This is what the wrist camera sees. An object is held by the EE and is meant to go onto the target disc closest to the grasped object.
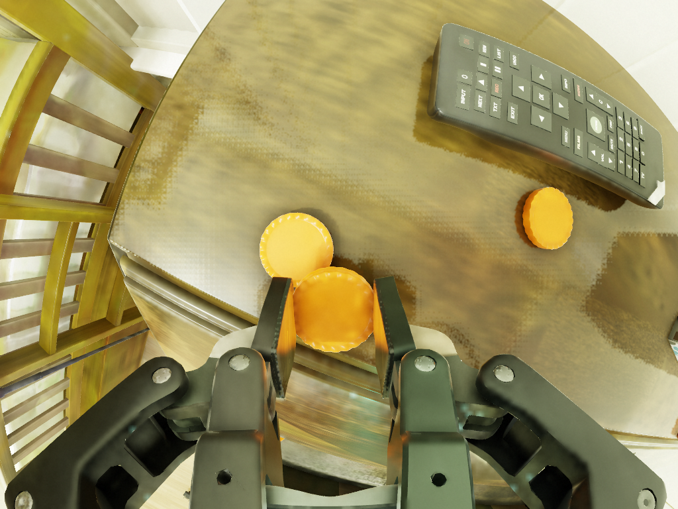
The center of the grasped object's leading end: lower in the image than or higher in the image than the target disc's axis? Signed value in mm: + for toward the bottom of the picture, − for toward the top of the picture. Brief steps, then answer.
Leading end at (333, 307), target disc at (295, 250)
Gap along the axis ≈ 16.7 mm
Pushed straight on, it lands at (334, 297)
Its miss has a component of 47.6 px toward the bottom of the picture
Scale that way ≈ 2.34 px/mm
Offset = 47.6 / 2.34 = 20.3 mm
Final answer: 20.3
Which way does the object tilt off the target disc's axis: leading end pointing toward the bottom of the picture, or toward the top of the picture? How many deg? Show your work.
Leading end at (333, 307)
10 mm back along its center line: (333, 318)
If it were straight, that would be at (333, 314)
The difference has a component of 4.9 px toward the bottom of the picture
At about 2.8 px/mm, that's 4.9 / 2.8 = 1.8 mm
Its rear end leans asin(1.8 / 10) = 10° that way, so its leading end points toward the top of the picture
Final answer: 10 degrees up
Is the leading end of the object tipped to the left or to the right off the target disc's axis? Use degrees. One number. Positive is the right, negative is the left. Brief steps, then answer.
Leading end at (333, 307)
10 mm back along its center line: (333, 318)
If it were straight, that would be at (333, 314)
The difference has a component of 0.3 px to the left
At about 2.92 px/mm, that's 0.3 / 2.92 = 0.1 mm
Its rear end leans asin(0.1 / 10) = 1° that way, so its leading end points to the right
Final answer: 1
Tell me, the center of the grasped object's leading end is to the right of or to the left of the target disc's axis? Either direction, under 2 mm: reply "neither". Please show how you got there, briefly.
Leading end at (333, 307), target disc at (295, 250)
Gap along the axis ≈ 16.7 mm
Pushed straight on, it lands at (334, 297)
Its miss has a component of 38.3 px to the right
Scale that way ≈ 2.35 px/mm
Offset = 38.3 / 2.35 = 16.3 mm
Final answer: Right
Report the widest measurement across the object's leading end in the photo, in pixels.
85
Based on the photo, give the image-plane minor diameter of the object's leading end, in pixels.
77
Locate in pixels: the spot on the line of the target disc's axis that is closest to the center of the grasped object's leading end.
(289, 252)
